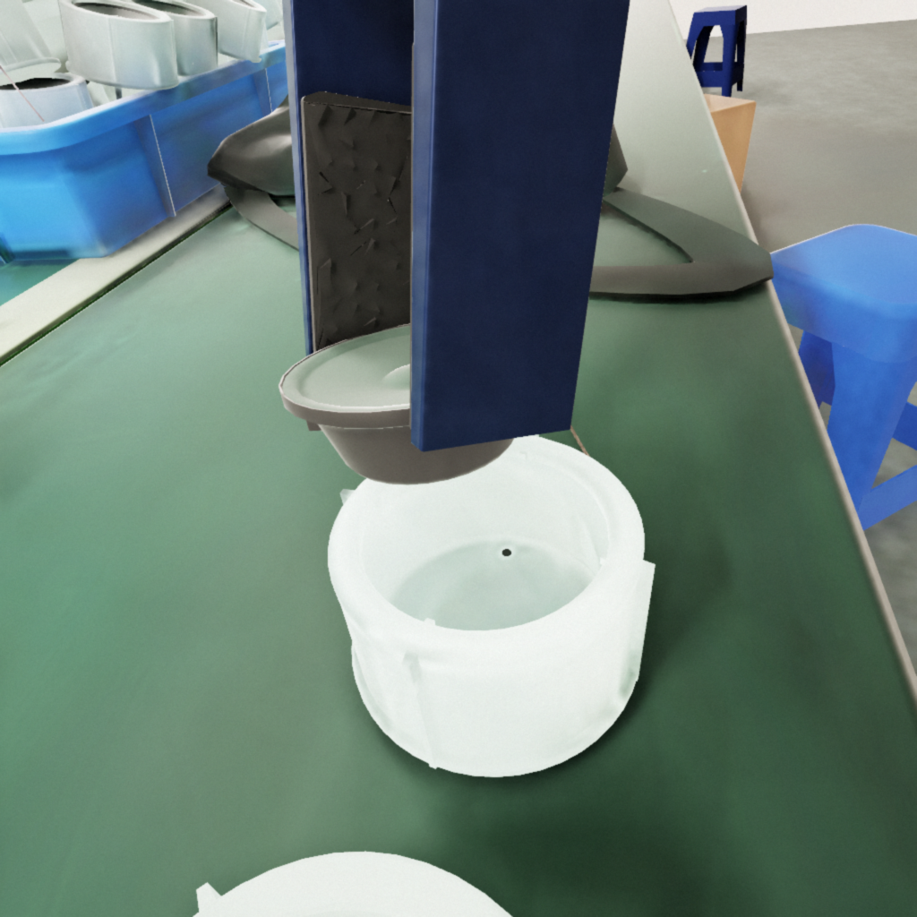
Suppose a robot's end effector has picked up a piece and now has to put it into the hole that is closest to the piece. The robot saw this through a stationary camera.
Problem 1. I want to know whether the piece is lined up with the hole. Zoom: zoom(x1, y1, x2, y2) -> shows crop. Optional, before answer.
zoom(190, 260, 720, 790)
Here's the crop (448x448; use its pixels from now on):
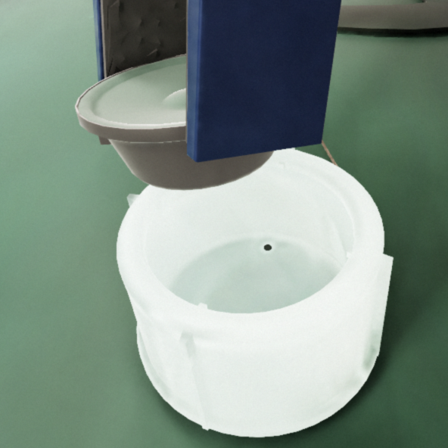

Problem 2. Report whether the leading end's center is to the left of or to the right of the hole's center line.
Left

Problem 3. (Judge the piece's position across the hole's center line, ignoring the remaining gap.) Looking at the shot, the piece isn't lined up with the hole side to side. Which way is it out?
Left

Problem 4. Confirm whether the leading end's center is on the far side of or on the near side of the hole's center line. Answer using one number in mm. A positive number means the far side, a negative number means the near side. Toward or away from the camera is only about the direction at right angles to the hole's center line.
11

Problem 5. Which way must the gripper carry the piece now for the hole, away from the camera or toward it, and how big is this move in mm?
Toward the camera, 11 mm.

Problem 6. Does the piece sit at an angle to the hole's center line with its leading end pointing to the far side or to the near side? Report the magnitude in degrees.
Near side, 12°
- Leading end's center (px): [204, 159]
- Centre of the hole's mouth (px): [247, 223]
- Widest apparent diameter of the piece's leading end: 139 px
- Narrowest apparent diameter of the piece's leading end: 60 px
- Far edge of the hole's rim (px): [236, 159]
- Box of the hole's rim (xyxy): [143, 158, 354, 311]
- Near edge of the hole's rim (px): [262, 311]
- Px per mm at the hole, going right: 4.2
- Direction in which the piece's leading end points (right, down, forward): [0.14, 0.88, 0.45]
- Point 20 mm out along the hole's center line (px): [240, 157]
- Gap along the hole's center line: 12 mm
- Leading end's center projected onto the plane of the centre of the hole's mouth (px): [210, 196]
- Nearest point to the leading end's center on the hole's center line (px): [243, 185]
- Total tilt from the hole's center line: 12°
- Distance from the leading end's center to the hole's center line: 14 mm
